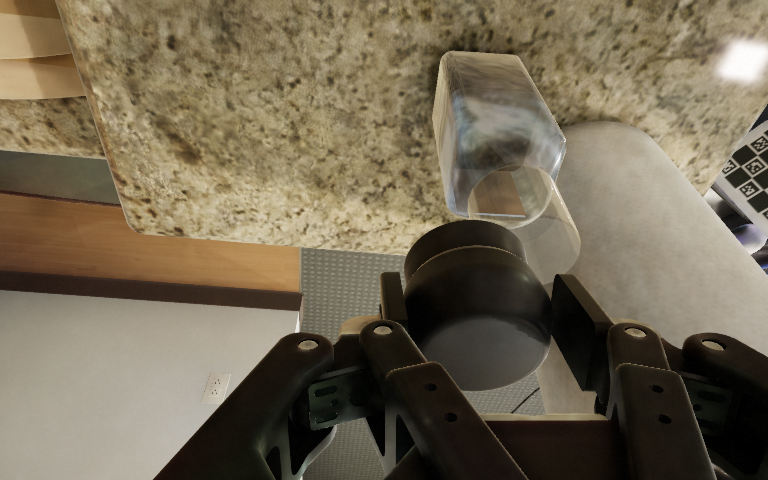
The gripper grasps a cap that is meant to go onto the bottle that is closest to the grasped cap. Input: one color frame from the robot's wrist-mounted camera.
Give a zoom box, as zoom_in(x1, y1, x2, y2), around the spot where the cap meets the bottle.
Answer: zoom_in(270, 90, 630, 450)
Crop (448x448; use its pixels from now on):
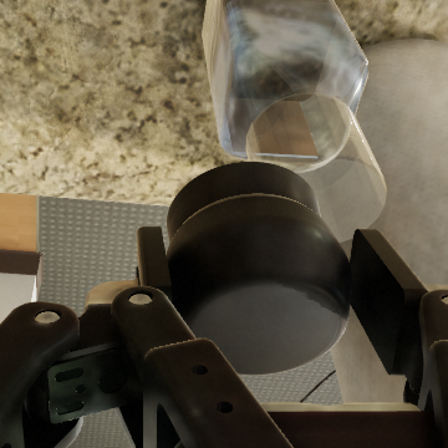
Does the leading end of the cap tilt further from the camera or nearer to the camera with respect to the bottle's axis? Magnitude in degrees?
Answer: Further, 1.3°
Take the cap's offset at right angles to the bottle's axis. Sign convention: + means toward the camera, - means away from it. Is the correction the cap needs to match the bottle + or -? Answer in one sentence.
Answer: The correction is -.
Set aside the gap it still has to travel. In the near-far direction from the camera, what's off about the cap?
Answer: It's too near the camera.
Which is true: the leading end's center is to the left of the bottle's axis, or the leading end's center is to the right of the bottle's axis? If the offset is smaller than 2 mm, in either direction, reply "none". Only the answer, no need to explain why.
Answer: Left
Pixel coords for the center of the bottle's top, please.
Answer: (323, 206)
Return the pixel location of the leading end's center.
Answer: (241, 220)
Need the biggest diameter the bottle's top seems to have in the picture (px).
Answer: 127 px
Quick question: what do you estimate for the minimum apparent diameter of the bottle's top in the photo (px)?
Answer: 85 px
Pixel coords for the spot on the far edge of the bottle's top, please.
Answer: (331, 246)
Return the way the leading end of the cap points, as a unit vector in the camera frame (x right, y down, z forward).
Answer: [0.00, -0.64, 0.77]
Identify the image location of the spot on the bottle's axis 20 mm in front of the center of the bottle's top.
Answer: (337, 248)
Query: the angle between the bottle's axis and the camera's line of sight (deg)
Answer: 45.9°
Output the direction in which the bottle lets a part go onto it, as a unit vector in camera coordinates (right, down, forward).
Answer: [0.00, -0.66, 0.75]
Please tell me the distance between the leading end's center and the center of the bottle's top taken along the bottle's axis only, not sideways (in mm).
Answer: 18.7 mm
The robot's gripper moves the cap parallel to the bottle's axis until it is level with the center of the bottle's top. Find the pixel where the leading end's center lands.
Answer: (235, 182)
